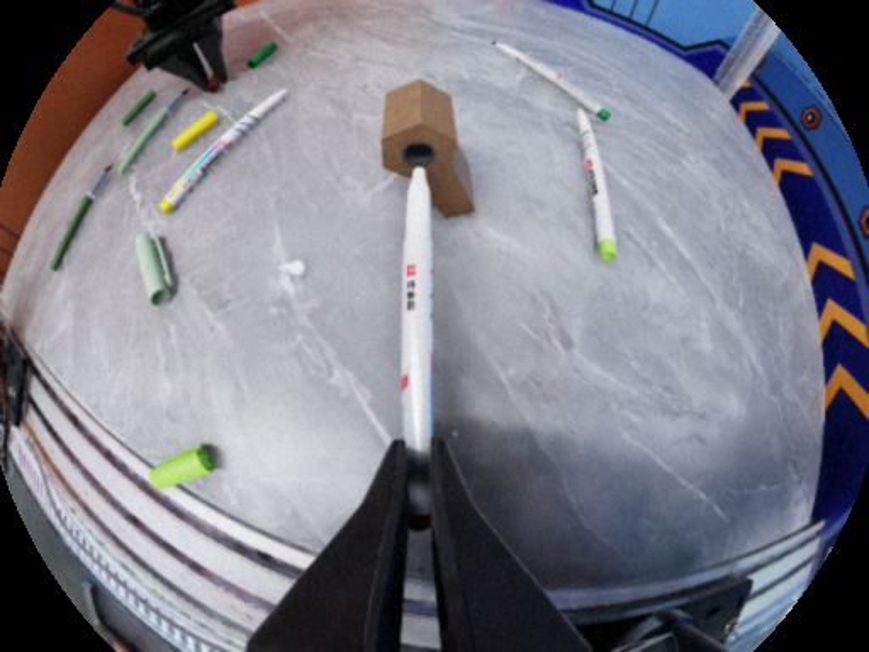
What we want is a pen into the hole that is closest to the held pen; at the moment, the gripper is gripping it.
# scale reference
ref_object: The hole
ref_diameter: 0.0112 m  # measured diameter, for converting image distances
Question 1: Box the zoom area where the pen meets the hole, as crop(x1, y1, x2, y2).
crop(300, 80, 470, 250)
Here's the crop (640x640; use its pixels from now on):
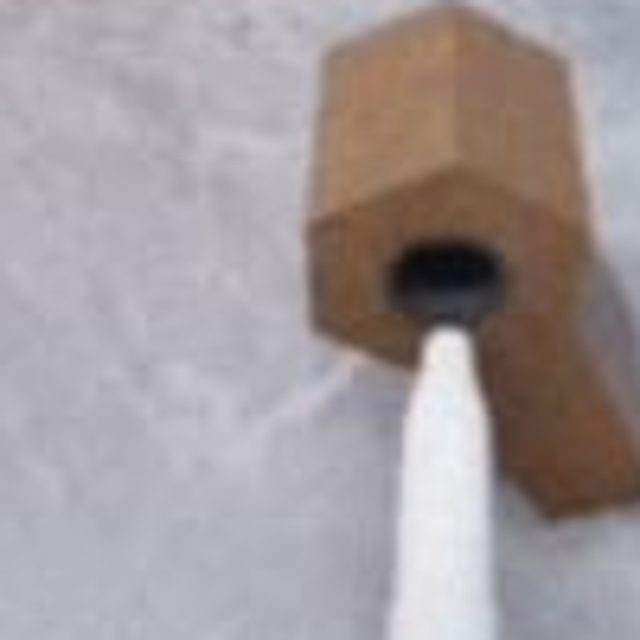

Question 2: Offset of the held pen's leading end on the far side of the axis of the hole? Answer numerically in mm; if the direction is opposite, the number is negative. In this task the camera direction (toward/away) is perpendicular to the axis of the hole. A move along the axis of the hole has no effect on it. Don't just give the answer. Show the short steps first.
Leading end at [449, 310], hole at [445, 281]
Gap along the axis ≈ 1.4 mm
Pushed straight in, it lands at [448, 301]
Its miss has a component of 19.4 px further from the camera
Scale that way ≈ 6.97 px/mm
Offset = 19.4 / 6.97 = 2.8 mm
Final answer: 2.8

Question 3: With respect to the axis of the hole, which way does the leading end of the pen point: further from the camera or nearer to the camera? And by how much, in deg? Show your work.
If it were straight, the pen would be seen about 44° from end-on
It's seen about 55° from end-on
Its tail end leans 55 - 44 = 11° further from the camera, so its leading end points nearer to the camera
Final answer: 11° nearer
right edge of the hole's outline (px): [501, 280]
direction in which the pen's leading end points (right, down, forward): [0.00, -1.00, 0.10]
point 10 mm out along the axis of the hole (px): [446, 350]
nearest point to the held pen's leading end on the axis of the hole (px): [445, 291]
